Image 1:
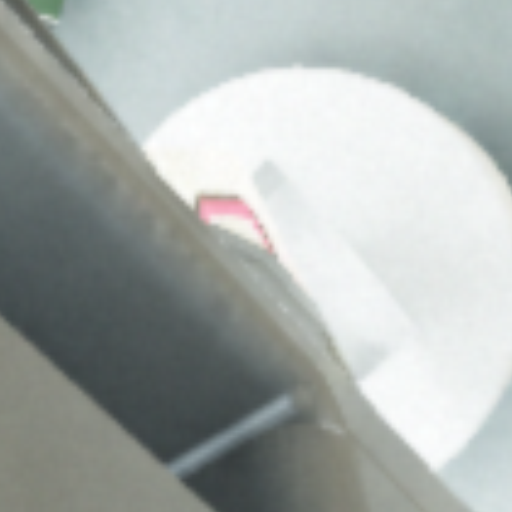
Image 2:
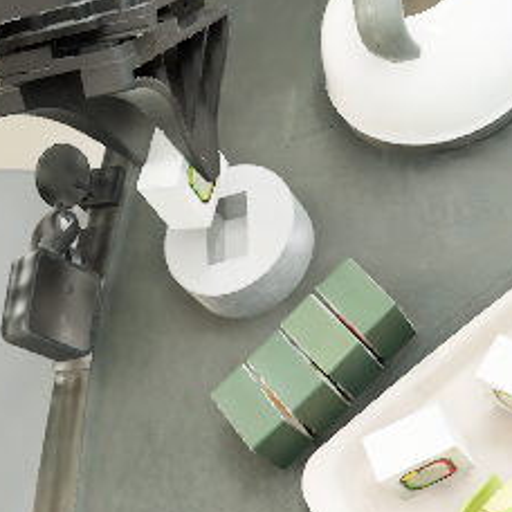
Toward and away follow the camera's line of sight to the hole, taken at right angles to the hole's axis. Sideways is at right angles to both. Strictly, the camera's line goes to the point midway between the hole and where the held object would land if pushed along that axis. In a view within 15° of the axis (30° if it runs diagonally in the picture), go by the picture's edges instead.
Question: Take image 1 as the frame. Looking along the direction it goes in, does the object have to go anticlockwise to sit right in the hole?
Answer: Yes
